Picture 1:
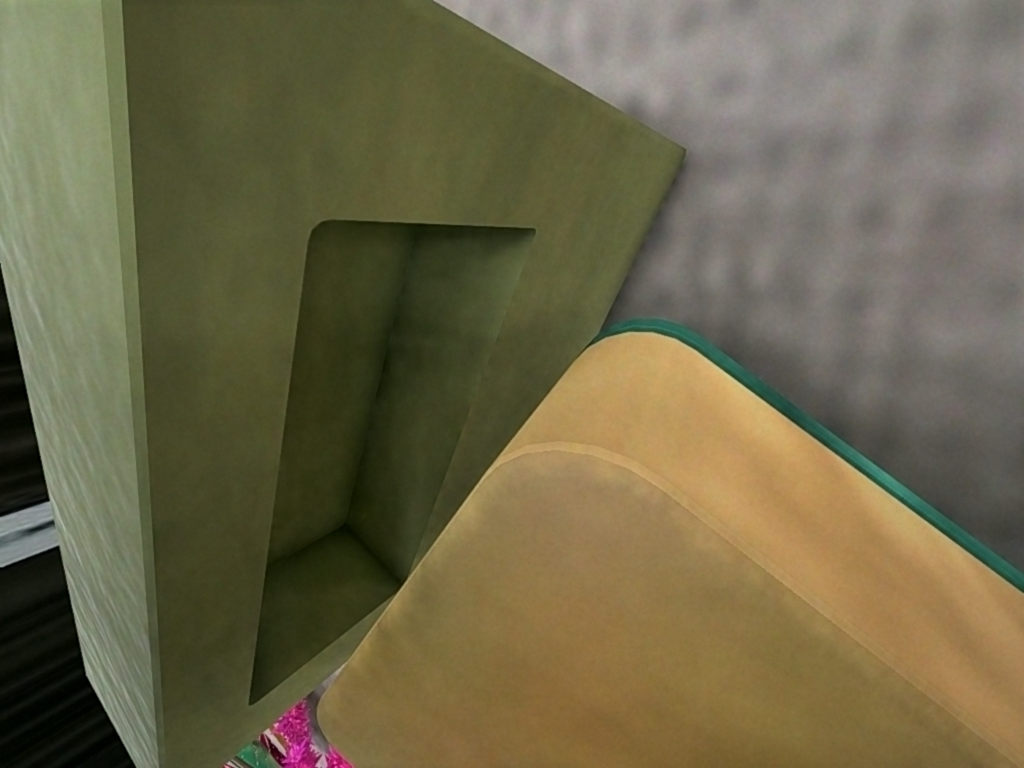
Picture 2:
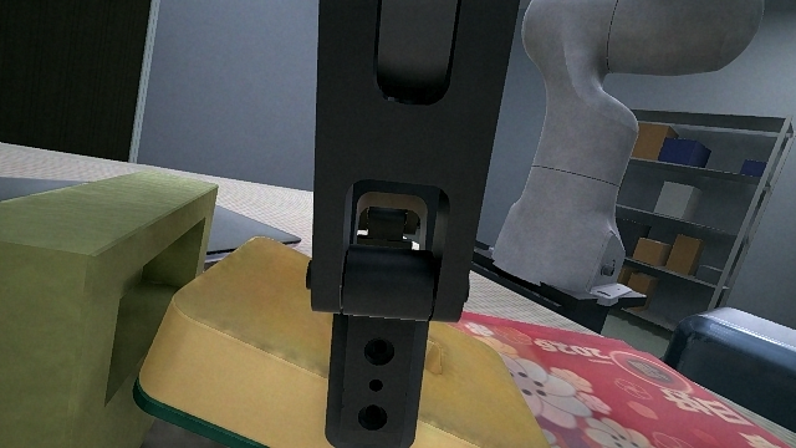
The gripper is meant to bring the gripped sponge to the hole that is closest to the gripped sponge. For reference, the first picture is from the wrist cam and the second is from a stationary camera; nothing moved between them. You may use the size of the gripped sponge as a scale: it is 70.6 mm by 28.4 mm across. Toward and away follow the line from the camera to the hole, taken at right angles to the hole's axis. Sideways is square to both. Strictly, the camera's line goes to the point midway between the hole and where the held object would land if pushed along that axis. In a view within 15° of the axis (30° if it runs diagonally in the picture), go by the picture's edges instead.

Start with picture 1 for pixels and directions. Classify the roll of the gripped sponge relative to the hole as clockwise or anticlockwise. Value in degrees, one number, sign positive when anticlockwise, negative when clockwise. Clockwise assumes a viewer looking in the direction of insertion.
+3

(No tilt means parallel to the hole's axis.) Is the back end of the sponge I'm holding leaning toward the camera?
No.
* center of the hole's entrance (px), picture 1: (379, 490)
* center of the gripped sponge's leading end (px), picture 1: (442, 536)
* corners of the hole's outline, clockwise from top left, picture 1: (310, 218), (537, 228), (404, 586), (247, 709)
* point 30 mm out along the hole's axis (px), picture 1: (558, 660)
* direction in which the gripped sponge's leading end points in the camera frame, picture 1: [-0.79, -0.60, 0.09]
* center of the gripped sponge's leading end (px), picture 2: (205, 294)
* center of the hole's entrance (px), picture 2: (168, 286)
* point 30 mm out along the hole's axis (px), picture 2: (268, 301)
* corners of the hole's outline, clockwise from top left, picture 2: (122, 282), (206, 215), (193, 288), (103, 409)
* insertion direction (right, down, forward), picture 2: [-0.94, -0.20, -0.27]
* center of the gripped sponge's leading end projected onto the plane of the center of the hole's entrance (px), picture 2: (168, 288)
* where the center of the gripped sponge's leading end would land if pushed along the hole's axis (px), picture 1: (386, 484)
